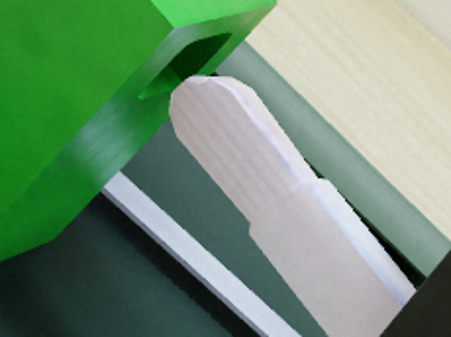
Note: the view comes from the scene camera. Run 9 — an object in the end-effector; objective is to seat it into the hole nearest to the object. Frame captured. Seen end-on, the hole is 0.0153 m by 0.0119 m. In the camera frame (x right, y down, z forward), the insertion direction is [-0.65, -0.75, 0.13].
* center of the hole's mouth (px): (186, 65)
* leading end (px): (194, 85)
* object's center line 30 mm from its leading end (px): (330, 258)
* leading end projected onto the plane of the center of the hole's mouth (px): (182, 72)
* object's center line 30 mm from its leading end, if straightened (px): (338, 252)
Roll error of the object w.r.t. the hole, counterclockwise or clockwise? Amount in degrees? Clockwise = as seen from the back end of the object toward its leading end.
clockwise, 13 degrees
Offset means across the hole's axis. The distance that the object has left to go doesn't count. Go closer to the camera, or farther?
Closer.
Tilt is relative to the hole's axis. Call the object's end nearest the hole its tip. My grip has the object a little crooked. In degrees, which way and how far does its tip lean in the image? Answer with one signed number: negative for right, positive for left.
-3°
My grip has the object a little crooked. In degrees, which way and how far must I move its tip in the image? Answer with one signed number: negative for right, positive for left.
3°
